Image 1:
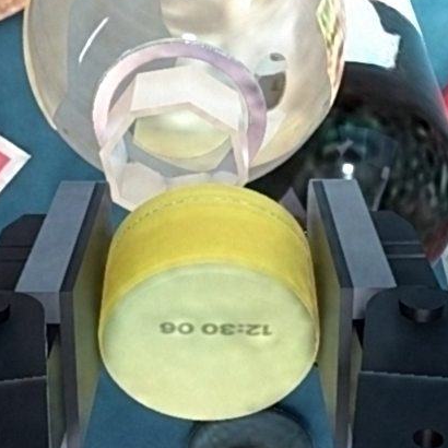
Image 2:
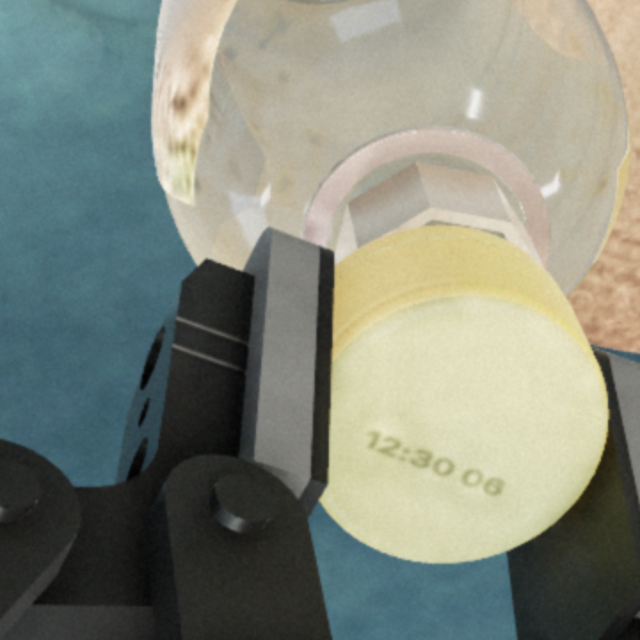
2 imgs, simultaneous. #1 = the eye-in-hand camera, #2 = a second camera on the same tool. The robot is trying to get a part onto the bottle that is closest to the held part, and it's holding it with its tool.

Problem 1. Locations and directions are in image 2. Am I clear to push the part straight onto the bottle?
Not yet. Swing the part's tail end 2° further from the camera, pivoting on its leading end. Shift the part 3 mm to the right and 6 mm further from the camera. Then push it straight on.
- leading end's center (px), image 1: (210, 264)
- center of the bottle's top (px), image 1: (174, 166)
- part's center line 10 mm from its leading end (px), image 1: (209, 310)
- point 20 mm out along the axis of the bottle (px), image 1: (167, 238)
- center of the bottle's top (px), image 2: (445, 305)
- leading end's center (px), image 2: (433, 359)
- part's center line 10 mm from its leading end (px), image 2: (448, 403)
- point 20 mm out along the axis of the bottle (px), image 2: (472, 388)
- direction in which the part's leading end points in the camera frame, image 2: [-0.19, -0.47, 0.86]
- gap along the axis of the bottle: 22 mm
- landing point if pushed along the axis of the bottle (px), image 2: (406, 266)
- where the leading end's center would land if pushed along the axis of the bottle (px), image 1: (212, 181)
